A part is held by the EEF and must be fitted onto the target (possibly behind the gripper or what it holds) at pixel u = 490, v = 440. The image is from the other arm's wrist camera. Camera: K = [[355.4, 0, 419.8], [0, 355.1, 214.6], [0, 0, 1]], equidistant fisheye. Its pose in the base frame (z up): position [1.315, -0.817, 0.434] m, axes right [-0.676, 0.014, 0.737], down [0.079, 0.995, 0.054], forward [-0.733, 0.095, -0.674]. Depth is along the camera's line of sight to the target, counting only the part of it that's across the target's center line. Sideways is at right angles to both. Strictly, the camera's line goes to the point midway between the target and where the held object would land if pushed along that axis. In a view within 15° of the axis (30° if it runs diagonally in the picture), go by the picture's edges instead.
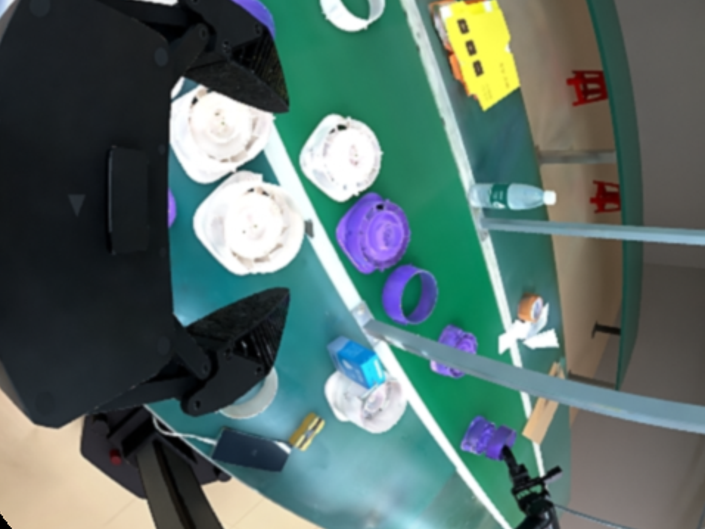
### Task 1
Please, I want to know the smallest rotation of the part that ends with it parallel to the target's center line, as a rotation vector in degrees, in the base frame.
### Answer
[4, 2, 0]
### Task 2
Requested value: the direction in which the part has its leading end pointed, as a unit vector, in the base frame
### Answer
[0.03, -0.06, -1.00]
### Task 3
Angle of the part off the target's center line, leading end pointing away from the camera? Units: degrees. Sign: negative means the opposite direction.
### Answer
-4
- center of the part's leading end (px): (495, 440)
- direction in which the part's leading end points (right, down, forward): [-0.76, -0.11, 0.64]
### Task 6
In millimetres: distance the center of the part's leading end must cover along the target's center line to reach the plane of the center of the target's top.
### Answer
Unclear at this size: about 0 to 101 mm. A closer look would settle it.
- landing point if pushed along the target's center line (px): (491, 438)
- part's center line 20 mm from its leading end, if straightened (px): (500, 442)
